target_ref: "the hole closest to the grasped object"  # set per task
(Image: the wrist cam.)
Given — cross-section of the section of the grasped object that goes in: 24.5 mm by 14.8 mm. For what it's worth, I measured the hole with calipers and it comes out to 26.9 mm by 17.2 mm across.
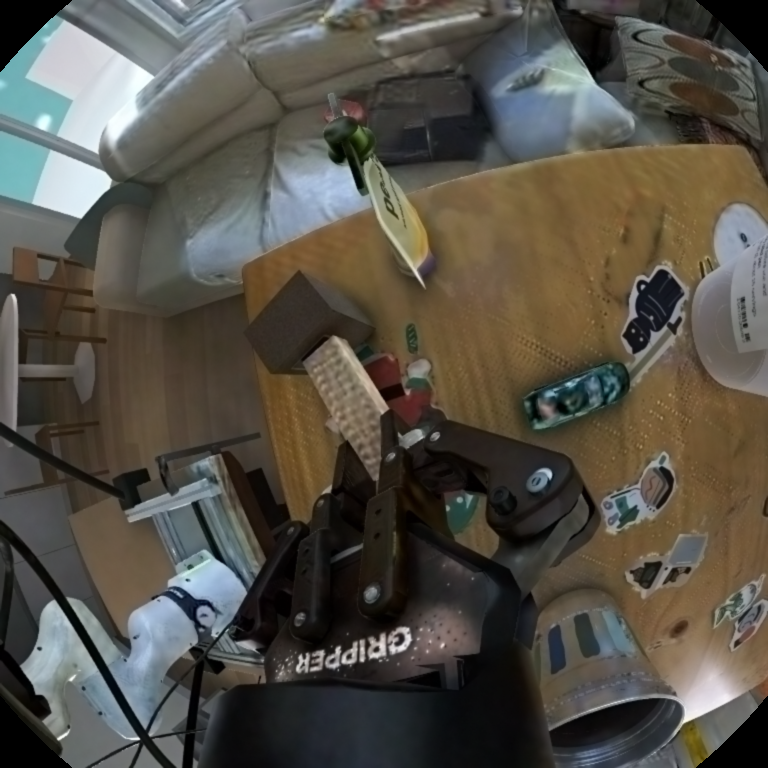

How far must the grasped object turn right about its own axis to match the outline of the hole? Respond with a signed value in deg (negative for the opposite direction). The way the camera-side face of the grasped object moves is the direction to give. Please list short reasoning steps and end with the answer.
Across its leading end, its midline runs from x=309, y=364 to x=340, y=337
Matched to the hole, that would run from x=308, y=364 to x=340, y=337
So it's rolled about 2° left
Answer: +2
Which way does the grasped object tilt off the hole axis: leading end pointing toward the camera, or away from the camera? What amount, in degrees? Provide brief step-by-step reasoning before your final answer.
If it were straight, the grasped object would be seen about 69° from end-on
It's seen about 64° from end-on
Its tail end leans 69 - 64 = 5° toward the camera, so its leading end points away from the camera
Answer: away, 5 deg
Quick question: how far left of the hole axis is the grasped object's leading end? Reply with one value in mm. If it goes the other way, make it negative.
-5.1
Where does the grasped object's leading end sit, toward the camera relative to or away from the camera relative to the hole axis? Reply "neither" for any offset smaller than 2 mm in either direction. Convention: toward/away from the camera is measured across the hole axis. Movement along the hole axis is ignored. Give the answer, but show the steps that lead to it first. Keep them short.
Leading end at x=324, y=350, hole at x=314, y=353
Gap along the axis ≈ 7.1 mm
Pushed straight in, it lands at x=316, y=341
Its miss has a component of 8.0 px toward the camera
Scale that way ≈ 0.66 px/mm
Offset = 8.0 / 0.66 = 12.1 mm
Answer: toward
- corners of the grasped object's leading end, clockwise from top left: x=301, y=362, x=333, y=334, x=346, y=339, x=316, y=365
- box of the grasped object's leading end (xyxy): [301, 334, 346, 365]
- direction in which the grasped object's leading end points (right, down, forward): [-0.52, -0.81, 0.27]
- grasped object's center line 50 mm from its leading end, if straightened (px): x=379, y=421
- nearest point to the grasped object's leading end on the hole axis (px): x=321, y=362
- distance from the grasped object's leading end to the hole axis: 13.2 mm
